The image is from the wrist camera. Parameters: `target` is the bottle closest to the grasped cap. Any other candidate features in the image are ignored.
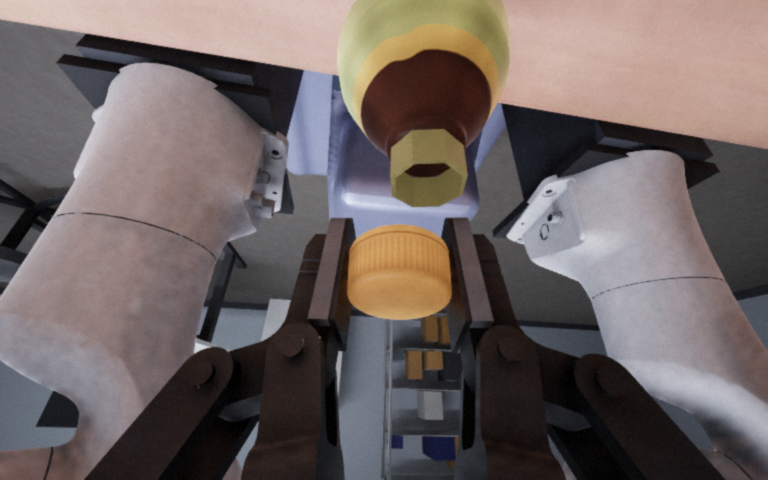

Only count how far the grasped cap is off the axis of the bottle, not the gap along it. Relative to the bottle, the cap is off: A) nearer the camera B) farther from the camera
B
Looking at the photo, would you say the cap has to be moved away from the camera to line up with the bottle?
No
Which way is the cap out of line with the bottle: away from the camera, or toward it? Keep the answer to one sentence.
It is out of line away from the camera.
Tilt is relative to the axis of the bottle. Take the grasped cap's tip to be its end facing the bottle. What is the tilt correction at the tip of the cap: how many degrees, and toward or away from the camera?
10.5° toward the camera
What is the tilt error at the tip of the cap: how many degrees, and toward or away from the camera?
10.5° away from the camera
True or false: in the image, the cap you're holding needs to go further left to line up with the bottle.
False
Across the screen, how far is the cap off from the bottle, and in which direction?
9.9 mm to the left
